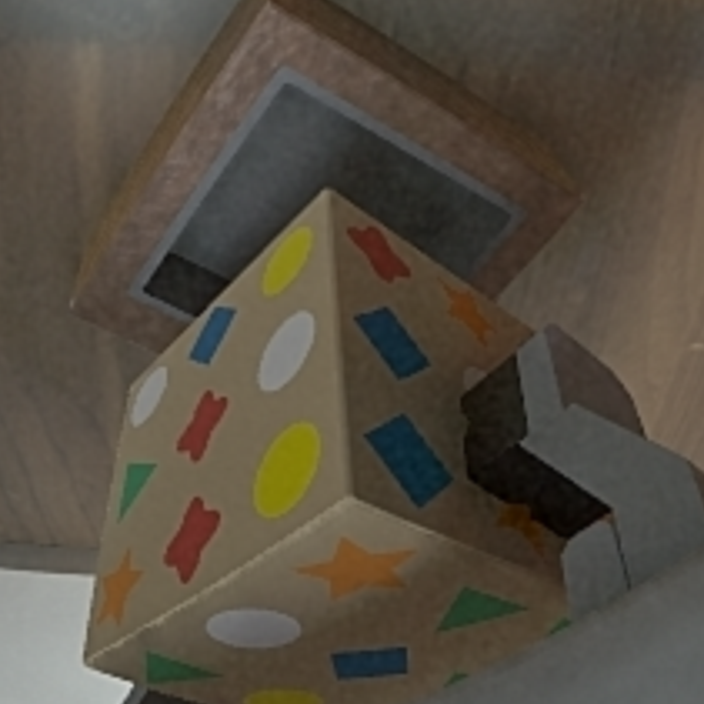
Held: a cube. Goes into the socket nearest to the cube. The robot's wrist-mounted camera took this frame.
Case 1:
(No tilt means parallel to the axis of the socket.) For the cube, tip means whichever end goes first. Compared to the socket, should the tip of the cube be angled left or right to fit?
Left.
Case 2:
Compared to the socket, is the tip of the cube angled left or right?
Right.
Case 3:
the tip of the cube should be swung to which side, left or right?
left
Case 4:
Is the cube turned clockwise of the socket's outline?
Yes.
